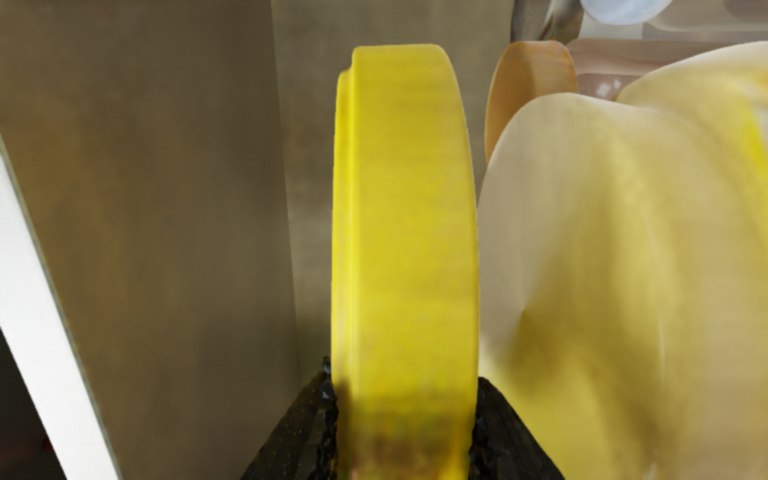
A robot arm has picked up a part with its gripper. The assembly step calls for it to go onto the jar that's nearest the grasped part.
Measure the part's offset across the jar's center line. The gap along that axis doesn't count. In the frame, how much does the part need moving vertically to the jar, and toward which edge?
8.9 mm, toward the bottom edge
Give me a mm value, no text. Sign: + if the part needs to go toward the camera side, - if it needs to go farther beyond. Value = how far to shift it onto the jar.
3.9
